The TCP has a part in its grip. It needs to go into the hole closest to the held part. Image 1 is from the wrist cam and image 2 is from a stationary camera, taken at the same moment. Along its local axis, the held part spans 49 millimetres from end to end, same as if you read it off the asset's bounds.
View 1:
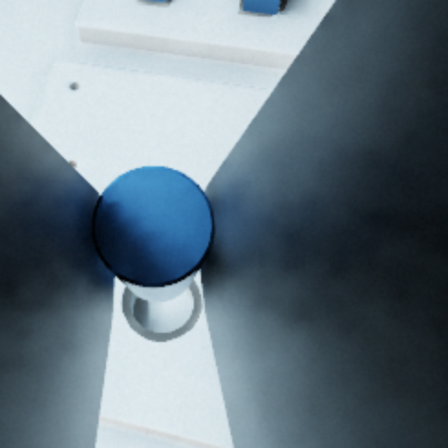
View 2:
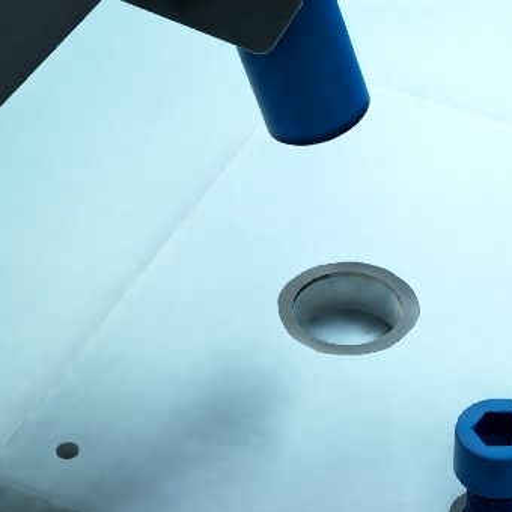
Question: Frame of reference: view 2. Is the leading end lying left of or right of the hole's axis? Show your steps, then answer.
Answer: Leading end at (319, 114), hole at (347, 307)
Gap along the axis ≈ 37.7 mm
Pushed straight in, it lands at (318, 305)
Its miss has a component of 29.3 px left
Scale that way ≈ 6.4 px/mm
Offset = 29.3 / 6.4 = 4.6 mm
Answer: left
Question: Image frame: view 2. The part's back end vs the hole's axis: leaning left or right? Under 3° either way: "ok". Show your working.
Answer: Leading end at (319, 114)
10 mm back along its center line: (299, 59)
If it were straight, that would be at (319, 58)
The difference has a component of 20.2 px left
At about 7.02 px/mm, that's 20.2 / 7.02 = 2.9 mm
Its back end leans asin(2.9 / 10) = 17° that way, so its leading end points right
Answer: left
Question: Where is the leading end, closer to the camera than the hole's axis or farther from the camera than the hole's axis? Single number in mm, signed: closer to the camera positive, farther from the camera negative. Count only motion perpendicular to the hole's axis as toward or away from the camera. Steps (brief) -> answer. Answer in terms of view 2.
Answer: View 2: leading end at (319, 114), hole at (347, 307)
View 1: leading end at (158, 264), hole at (161, 302)
Let g be the gap along the axis, d the offset away from view 2's camera, and s the offset to the right in view 2
s ≈ -4.6 mm
In view 2 it looks 28.1 mm out along the axis: 0.74 g + 0.67 d + 0.01 s = 28.1
In view 1 it looks 0.1 mm across the axis (right is positive): -1.0 d - 0.09 s = 0.1
Solving: g = 37.8 mm, d = 0.3 mm
Answer: -0.3
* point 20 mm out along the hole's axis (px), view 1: (158, 275)
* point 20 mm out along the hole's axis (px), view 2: (349, 209)
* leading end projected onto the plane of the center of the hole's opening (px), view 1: (163, 318)
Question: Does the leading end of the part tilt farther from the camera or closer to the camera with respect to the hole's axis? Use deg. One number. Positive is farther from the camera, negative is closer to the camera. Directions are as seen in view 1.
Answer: 17
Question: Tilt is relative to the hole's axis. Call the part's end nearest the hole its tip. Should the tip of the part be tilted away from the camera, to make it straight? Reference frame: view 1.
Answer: No
